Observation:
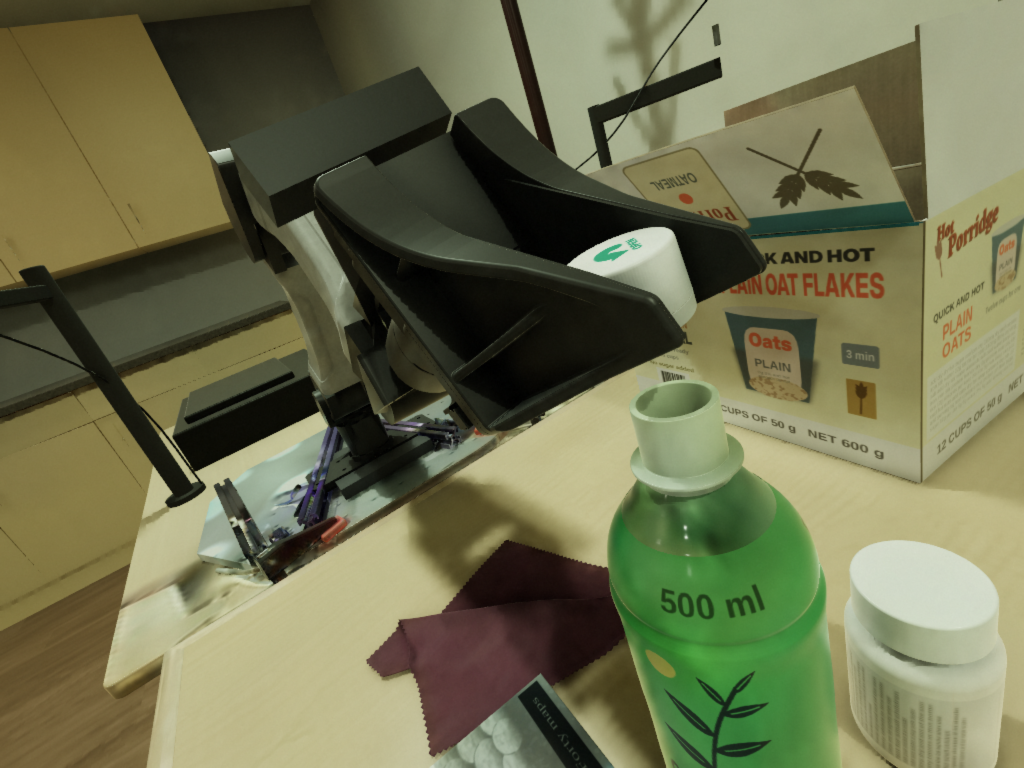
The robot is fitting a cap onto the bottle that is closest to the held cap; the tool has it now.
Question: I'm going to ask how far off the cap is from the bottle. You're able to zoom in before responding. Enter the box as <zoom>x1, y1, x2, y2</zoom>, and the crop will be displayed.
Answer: <zoom>540, 200, 790, 450</zoom>
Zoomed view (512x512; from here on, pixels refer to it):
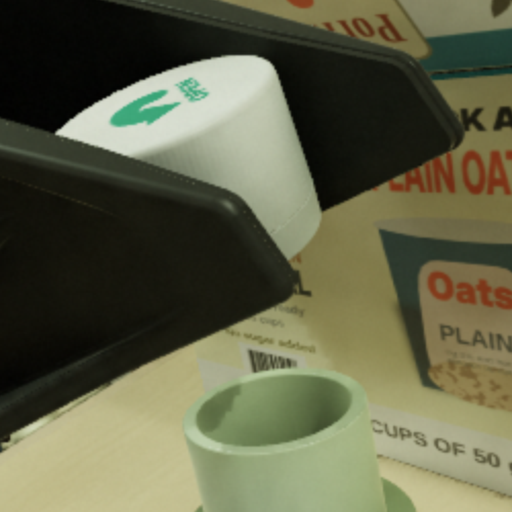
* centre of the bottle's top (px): [271, 407]
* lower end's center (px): [201, 247]
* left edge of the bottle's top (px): [181, 424]
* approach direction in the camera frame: [0.30, 0.89, 0.35]
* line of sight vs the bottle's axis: 63 deg
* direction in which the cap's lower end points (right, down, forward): [0.41, 0.80, 0.43]
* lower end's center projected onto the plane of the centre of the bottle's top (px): [238, 412]
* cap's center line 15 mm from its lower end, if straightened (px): [176, 139]
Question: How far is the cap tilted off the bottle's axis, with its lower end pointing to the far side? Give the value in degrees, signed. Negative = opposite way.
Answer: 7
